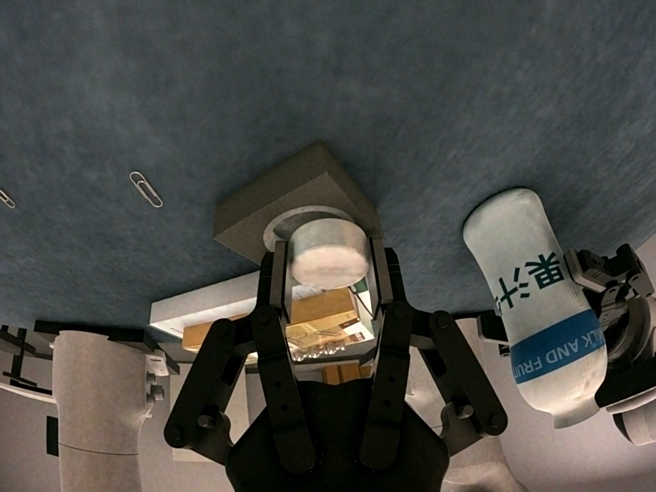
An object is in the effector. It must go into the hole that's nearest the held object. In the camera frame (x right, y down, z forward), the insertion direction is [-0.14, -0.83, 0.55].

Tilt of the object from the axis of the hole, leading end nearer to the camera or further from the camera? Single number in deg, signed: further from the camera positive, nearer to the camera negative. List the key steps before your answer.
Leading end at (328, 243)
10 mm back along its center line: (329, 259)
If it were straight, that would be at (331, 259)
The difference has a component of 0.7 px nearer to the camera
At about 0.99 px/mm, that's 0.7 / 0.99 = 0.7 mm
Its rear end leans asin(0.7 / 10) = 4° that way, so its leading end points further from the camera
Final answer: +4

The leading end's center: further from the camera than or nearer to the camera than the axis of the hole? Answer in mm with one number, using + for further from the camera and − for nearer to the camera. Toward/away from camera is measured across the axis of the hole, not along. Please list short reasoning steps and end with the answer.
Leading end at (328, 243), hole at (310, 236)
Gap along the axis ≈ 2.8 mm
Pushed straight in, it lands at (327, 239)
Its miss has a component of 5.3 px further from the camera
Scale that way ≈ 1.08 px/mm
Offset = 5.3 / 1.08 = 4.9 mm
Final answer: +4.9

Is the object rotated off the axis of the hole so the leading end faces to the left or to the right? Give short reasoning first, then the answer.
Leading end at (328, 243)
10 mm back along its center line: (329, 259)
If it were straight, that would be at (331, 259)
The difference has a component of 1.9 px to the left
At about 1.95 px/mm, that's 1.9 / 1.95 = 1.0 mm
Its rear end leans asin(1.0 / 10) = 6° that way, so its leading end points to the right
Final answer: right

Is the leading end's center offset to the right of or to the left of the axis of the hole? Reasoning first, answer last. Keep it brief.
Leading end at (328, 243), hole at (310, 236)
Gap along the axis ≈ 2.8 mm
Pushed straight in, it lands at (327, 239)
Its miss has a component of 16.8 px to the right
Scale that way ≈ 1.89 px/mm
Offset = 16.8 / 1.89 = 8.9 mm
Final answer: right

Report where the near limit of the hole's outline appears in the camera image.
(305, 211)

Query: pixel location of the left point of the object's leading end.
(290, 246)

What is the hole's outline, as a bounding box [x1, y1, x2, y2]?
[270, 211, 349, 258]

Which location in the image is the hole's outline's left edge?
(271, 243)
